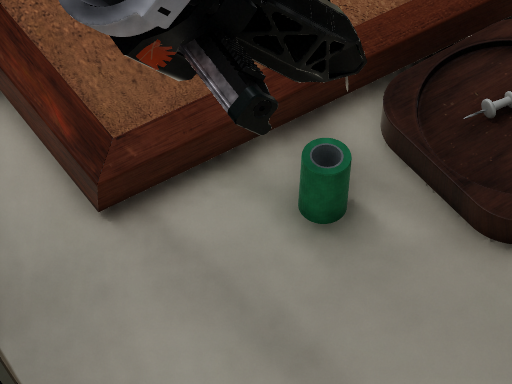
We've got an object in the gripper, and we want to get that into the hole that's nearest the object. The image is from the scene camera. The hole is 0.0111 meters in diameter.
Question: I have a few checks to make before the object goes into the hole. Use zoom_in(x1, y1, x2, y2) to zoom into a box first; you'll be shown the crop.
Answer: zoom_in(260, 30, 420, 190)
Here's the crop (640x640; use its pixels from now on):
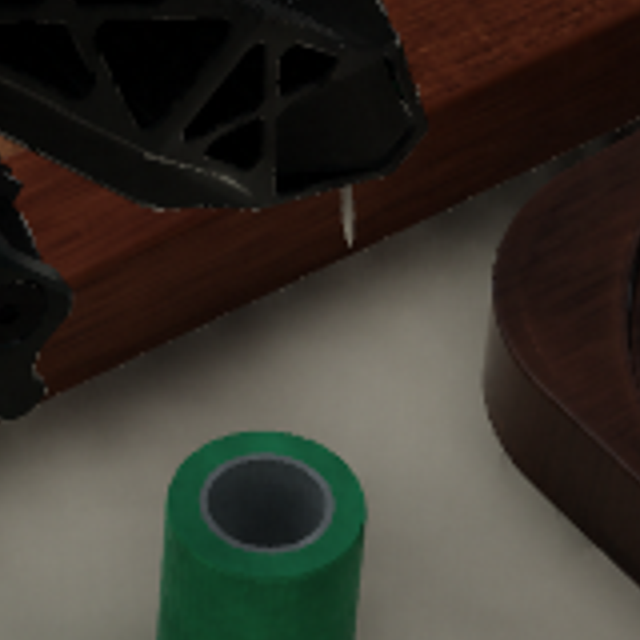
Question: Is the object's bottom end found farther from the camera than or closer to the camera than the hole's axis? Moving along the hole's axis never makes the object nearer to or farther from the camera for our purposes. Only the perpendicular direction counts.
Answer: Farther
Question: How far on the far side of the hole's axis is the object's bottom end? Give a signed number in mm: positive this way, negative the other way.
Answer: 5.6
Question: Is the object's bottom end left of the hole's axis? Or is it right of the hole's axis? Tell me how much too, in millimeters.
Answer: Right, 5.5 mm
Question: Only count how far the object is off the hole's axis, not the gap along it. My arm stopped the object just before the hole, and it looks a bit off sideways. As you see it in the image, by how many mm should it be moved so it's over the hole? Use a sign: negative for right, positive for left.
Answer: +5.5 mm
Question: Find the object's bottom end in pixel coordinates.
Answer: [350, 245]
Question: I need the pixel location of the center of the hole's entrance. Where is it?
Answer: [266, 503]
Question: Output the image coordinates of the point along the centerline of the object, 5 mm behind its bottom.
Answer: [347, 206]
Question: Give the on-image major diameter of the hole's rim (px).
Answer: 119 px
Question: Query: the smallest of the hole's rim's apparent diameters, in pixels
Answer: 88 px
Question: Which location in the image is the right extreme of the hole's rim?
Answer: [326, 508]
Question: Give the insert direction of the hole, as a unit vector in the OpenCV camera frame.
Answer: [-0.03, 0.66, 0.75]
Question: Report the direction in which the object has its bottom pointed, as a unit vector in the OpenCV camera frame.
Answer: [0.08, 0.67, 0.73]
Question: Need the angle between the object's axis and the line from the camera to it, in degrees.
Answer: 45 deg
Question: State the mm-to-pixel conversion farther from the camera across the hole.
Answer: 8.0
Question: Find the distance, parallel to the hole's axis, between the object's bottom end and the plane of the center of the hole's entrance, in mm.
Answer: 29.2 mm
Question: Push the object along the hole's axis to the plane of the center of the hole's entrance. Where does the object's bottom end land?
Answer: [329, 464]
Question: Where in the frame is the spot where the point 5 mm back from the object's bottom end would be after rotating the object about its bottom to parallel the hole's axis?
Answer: [353, 207]
